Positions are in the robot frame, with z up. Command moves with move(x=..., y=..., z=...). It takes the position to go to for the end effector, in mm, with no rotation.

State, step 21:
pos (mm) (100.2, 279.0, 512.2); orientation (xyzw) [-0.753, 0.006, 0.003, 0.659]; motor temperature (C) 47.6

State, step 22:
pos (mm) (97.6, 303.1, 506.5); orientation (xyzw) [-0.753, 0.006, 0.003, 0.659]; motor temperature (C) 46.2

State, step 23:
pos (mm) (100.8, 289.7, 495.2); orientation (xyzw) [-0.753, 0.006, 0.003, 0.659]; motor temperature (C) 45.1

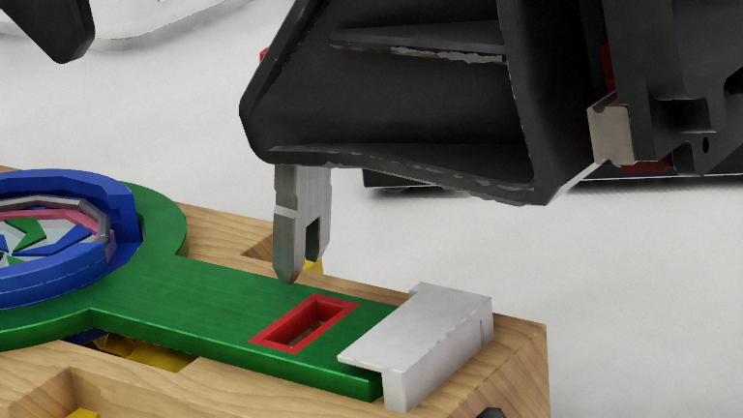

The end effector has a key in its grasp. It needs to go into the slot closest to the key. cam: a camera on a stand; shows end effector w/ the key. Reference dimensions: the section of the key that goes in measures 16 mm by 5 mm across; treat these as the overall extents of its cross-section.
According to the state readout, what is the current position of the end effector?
(100.8, 289.7, 495.2)

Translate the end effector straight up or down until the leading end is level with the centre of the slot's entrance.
move(x=100.8, y=289.7, z=489.1)

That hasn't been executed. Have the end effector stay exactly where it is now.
move(x=100.8, y=289.7, z=495.2)
